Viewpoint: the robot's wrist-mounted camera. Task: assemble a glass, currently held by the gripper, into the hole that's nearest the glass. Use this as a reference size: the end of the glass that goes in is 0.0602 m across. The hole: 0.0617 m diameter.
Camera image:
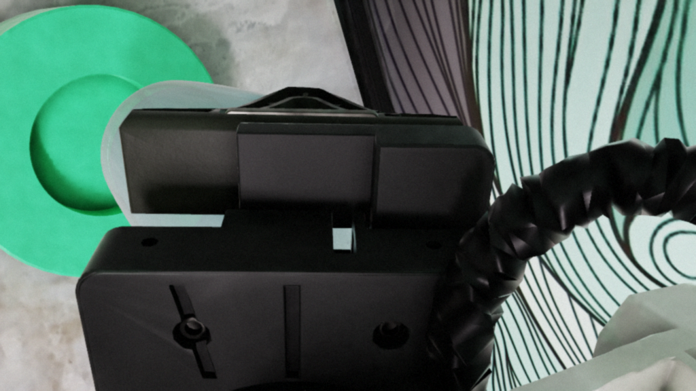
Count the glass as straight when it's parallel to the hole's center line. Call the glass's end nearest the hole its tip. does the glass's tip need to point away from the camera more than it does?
yes
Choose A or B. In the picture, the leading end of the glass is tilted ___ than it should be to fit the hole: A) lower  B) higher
B
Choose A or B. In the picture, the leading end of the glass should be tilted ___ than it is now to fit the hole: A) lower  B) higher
A
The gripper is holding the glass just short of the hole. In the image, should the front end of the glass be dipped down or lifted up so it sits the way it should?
down
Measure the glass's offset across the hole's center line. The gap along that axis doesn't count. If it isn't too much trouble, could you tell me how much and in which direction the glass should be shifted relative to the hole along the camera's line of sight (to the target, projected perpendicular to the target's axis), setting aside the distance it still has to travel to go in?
12 mm toward the camera
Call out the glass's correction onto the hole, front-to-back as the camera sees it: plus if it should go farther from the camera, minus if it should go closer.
-12 mm
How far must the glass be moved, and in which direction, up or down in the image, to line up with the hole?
8 mm down
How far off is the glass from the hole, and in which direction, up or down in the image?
8 mm up
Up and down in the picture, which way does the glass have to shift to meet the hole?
Down
